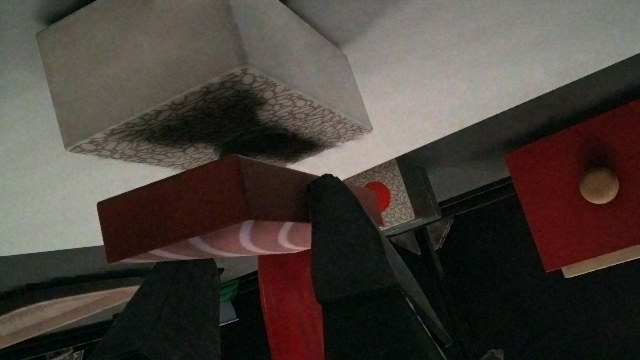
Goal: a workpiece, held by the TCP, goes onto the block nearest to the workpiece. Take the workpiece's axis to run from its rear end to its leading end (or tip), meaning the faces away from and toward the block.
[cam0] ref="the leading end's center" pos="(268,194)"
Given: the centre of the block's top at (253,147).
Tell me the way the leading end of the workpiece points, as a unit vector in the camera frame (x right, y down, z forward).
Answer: [-0.25, -0.95, 0.17]
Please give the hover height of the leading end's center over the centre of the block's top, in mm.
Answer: 10
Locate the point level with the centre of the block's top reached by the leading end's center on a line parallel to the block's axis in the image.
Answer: (253,147)
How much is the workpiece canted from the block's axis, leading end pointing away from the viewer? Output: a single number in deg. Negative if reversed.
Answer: 0
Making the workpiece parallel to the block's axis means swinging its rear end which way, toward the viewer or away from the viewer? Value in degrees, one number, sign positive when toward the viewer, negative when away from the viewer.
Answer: 0
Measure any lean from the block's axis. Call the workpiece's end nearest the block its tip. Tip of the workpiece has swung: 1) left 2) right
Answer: 2
